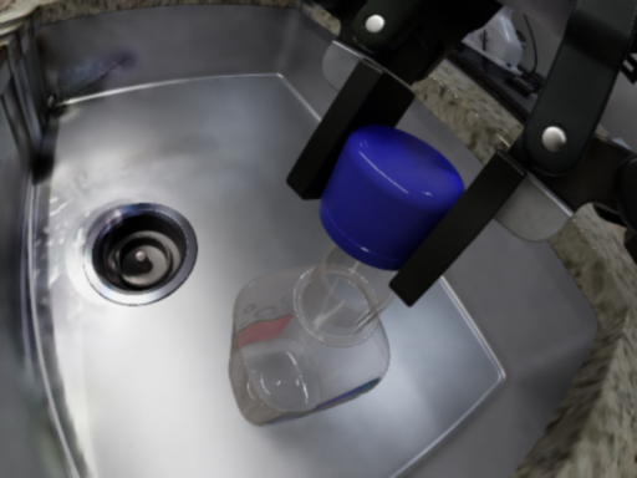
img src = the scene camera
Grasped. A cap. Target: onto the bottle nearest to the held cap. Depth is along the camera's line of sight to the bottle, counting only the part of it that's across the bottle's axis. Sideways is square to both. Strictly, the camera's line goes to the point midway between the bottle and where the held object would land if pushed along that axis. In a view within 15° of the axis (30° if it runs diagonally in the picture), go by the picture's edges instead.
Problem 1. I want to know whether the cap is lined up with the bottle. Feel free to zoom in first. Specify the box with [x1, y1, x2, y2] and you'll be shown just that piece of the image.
[230, 100, 510, 380]
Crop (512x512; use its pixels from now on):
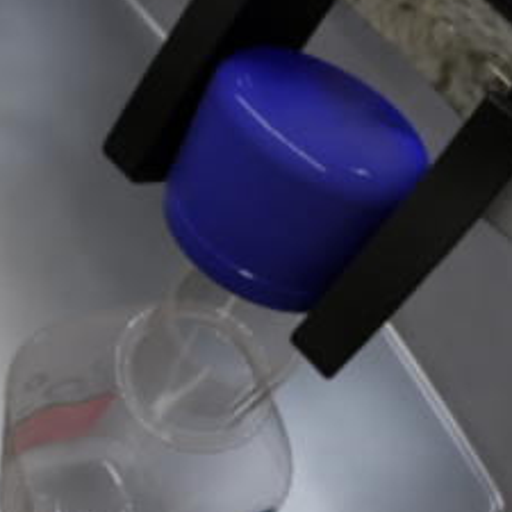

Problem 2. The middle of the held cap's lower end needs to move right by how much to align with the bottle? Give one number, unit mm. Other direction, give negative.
4.6

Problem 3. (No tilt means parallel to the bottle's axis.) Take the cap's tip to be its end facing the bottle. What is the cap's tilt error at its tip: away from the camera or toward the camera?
The tip is off by 6.0° toward the camera.

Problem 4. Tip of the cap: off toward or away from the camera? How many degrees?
Toward, 6.0°

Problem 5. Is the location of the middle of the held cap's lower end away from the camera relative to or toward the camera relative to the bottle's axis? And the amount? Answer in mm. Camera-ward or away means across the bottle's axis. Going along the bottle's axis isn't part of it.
3.3 mm away

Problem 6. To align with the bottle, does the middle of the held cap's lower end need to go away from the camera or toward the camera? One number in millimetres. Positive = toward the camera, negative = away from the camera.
3.3

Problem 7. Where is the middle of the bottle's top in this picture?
(238, 316)

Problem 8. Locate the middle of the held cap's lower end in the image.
(264, 226)

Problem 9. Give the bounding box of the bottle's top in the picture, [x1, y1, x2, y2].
[163, 252, 307, 388]

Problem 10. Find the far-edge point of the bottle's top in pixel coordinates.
(270, 269)

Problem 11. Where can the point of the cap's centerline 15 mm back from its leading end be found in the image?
(311, 147)

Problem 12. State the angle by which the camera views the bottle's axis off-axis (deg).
38.6

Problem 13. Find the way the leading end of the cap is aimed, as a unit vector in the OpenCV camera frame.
[-0.30, 0.65, 0.69]

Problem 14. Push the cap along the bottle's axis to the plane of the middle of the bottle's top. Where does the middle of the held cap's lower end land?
(224, 287)

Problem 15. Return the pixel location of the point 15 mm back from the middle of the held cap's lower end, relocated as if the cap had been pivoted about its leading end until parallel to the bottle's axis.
(310, 153)

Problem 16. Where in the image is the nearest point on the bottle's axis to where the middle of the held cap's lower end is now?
(281, 258)

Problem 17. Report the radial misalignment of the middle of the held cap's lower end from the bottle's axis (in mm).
5.7
